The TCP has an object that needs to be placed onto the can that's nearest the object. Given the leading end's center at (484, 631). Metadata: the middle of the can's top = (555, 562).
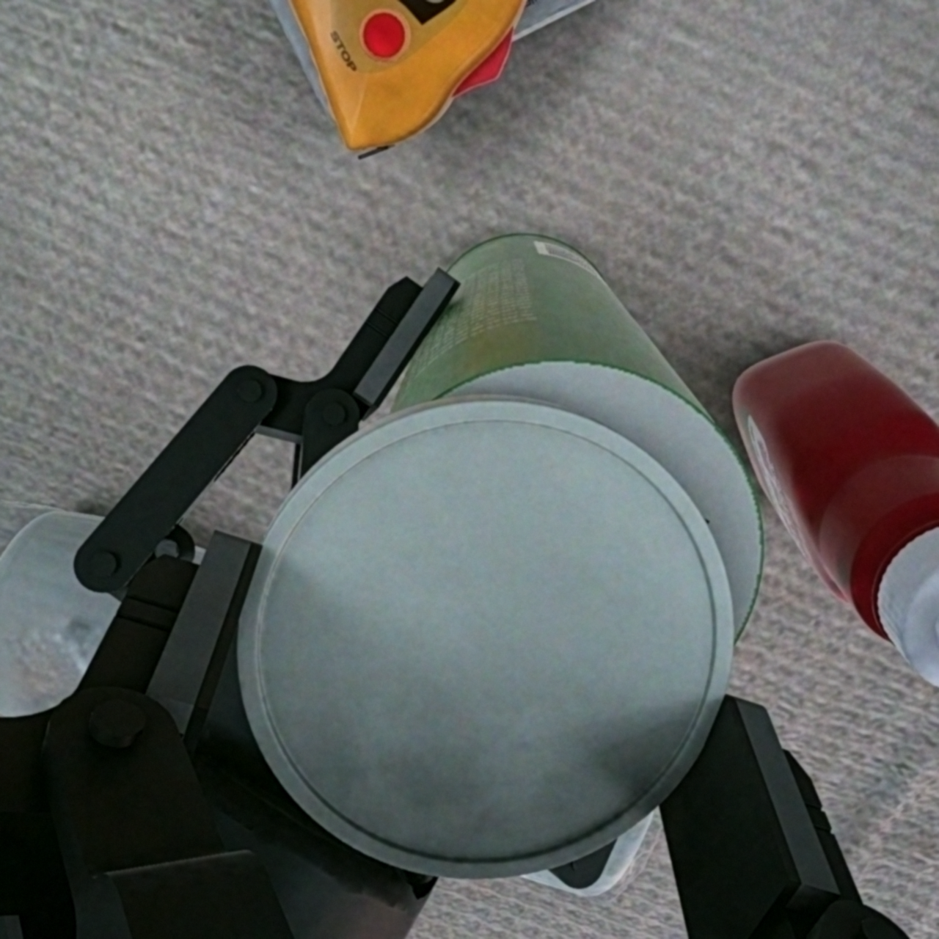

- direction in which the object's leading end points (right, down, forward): [-0.10, -0.17, 0.98]
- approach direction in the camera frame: [0.01, -0.32, 0.95]
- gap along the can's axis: 17.2 mm
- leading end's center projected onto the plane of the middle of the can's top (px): (484, 581)
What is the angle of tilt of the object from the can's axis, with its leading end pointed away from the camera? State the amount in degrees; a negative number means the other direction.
8.1
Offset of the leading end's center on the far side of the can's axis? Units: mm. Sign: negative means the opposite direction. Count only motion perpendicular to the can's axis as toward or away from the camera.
2.5
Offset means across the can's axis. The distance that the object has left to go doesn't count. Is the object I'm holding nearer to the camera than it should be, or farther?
It's farther than it should be.
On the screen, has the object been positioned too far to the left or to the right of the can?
It has been positioned too far to the left.
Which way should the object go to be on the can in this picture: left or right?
right
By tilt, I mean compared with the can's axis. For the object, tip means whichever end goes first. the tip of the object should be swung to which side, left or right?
right
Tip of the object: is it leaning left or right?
Left.
